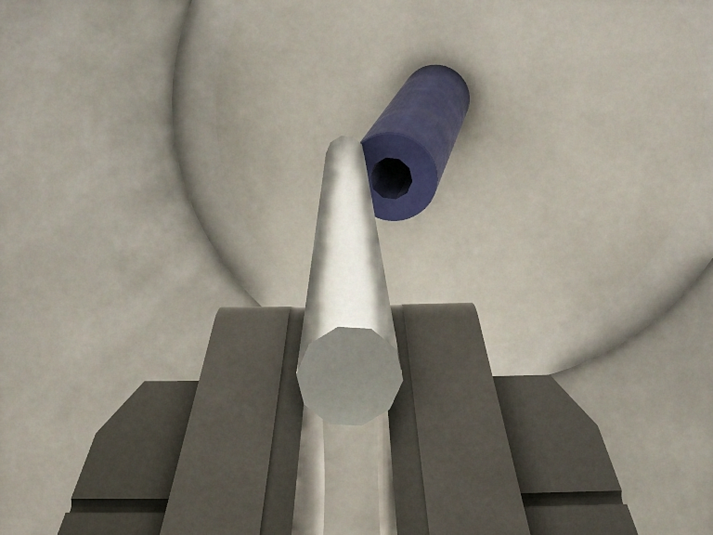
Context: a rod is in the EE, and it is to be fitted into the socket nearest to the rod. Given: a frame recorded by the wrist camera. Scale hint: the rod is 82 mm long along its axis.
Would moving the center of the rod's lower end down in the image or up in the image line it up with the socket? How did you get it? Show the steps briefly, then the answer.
Leading end at (345, 155), socket at (391, 178)
Gap along the axis ≈ 3.0 mm
Pushed straight in, it lands at (349, 149)
Its miss has a component of 26.3 px up in the image
Scale that way ≈ 6.29 px/mm
Offset = 26.3 / 6.29 = 4.2 mm
Answer: Down

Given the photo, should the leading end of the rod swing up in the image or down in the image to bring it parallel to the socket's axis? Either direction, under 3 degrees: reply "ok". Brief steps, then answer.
Leading end at (345, 155)
50 mm back along its center line: (347, 235)
If it were straight, that would be at (225, 309)
The difference has a component of 76.4 px up in the image
At about 9.7 px/mm, that's 76.4 / 9.7 = 7.9 mm
Its rear end leans asin(7.9 / 50) = 9° that way, so its leading end points down in the image
Answer: Up

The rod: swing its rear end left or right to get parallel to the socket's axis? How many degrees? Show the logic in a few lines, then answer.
Leading end at (345, 155)
50 mm back along its center line: (347, 235)
If it were straight, that would be at (225, 309)
The difference has a component of 118.8 px right
At about 10.35 px/mm, that's 118.8 / 10.35 = 11.5 mm
Its rear end leans asin(11.5 / 50) = 13° that way, so its leading end points left
Answer: 13 degrees left

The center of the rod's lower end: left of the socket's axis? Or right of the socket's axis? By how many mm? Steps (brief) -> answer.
Leading end at (345, 155), socket at (391, 178)
Gap along the axis ≈ 3.0 mm
Pushed straight in, it lands at (349, 149)
Its miss has a component of 41.6 px left
Scale that way ≈ 6.45 px/mm
Offset = 41.6 / 6.45 = 6.4 mm
Answer: 6.4 mm left
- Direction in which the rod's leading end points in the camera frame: [-0.02, -0.28, 0.96]
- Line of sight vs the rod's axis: 8 degrees
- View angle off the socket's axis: 21 degrees
